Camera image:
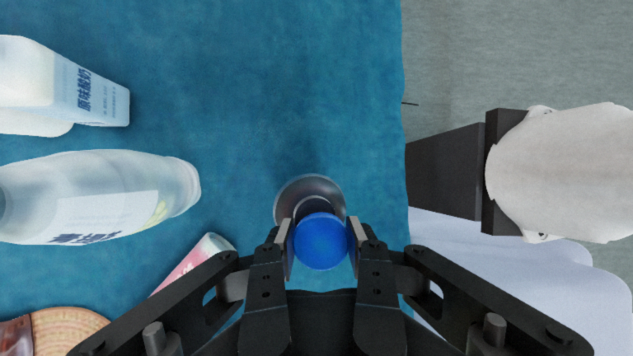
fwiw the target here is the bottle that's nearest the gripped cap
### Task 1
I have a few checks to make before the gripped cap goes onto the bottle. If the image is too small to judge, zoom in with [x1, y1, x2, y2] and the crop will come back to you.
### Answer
[240, 140, 380, 280]
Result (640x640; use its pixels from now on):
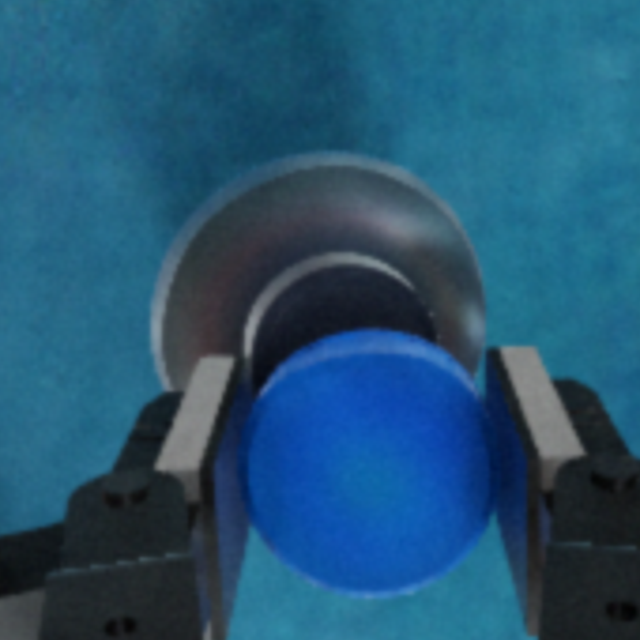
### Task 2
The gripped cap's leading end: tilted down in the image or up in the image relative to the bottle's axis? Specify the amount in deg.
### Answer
Up, 1 degree
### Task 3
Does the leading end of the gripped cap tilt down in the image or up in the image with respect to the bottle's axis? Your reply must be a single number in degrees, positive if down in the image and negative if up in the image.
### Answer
-1
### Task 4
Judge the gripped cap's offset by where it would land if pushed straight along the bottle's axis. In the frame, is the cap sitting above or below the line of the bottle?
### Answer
Below
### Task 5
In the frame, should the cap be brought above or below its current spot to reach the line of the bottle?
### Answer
Above
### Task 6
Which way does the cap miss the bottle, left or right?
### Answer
right
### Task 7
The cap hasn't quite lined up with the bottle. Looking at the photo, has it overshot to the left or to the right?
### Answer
It has overshot to the right.
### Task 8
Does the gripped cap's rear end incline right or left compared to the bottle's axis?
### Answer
Left
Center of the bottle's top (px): [348, 361]
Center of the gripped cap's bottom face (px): [369, 442]
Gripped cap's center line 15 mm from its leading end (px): [371, 475]
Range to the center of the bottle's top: 15.5 cm
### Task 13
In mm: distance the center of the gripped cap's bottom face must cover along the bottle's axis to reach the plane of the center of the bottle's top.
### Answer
Can't tell exactly when looking along the axis: roughly 0 to 12 mm. A look from the side would settle it.
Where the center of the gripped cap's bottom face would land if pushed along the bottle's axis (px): [367, 439]
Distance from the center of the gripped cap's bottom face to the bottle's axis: 11.5 mm
